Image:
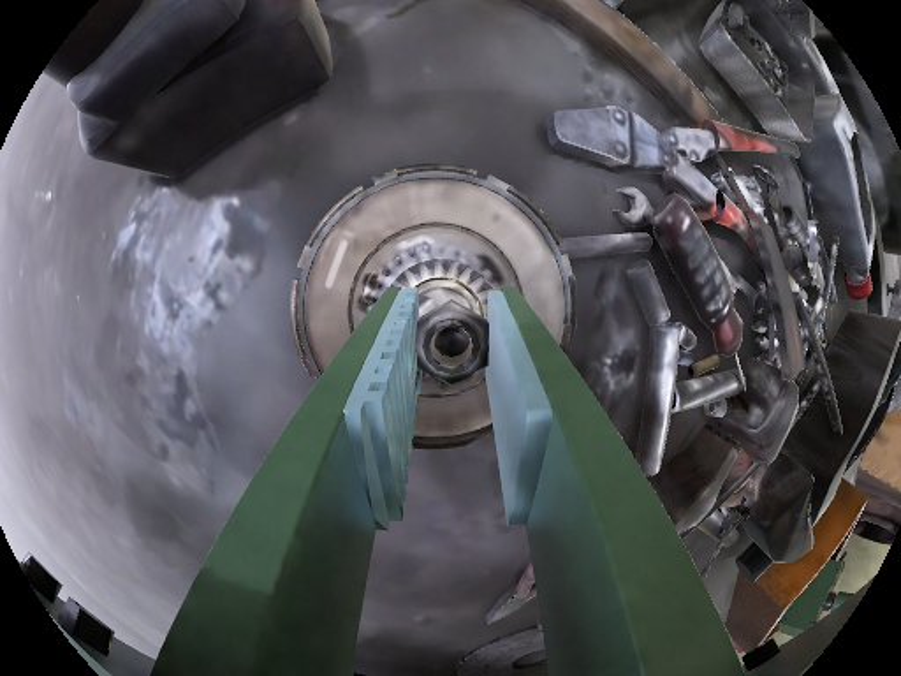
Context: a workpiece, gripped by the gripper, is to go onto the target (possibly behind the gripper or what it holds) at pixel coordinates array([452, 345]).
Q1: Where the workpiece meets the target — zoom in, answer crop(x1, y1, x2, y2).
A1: crop(370, 240, 550, 420)
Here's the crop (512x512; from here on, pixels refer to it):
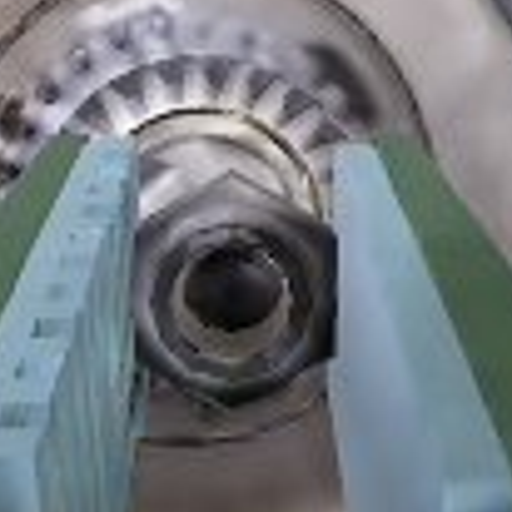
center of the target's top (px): (234, 299)
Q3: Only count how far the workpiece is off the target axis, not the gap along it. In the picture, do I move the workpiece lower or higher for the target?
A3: Move it lower in the picture.
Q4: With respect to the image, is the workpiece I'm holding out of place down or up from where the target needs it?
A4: up
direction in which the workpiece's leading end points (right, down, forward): [0.01, -0.21, 0.98]
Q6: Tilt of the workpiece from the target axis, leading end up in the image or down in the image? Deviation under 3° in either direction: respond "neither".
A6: neither
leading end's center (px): (231, 280)
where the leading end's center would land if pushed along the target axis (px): (230, 277)
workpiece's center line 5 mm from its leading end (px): (231, 293)
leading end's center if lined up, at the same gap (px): (236, 303)
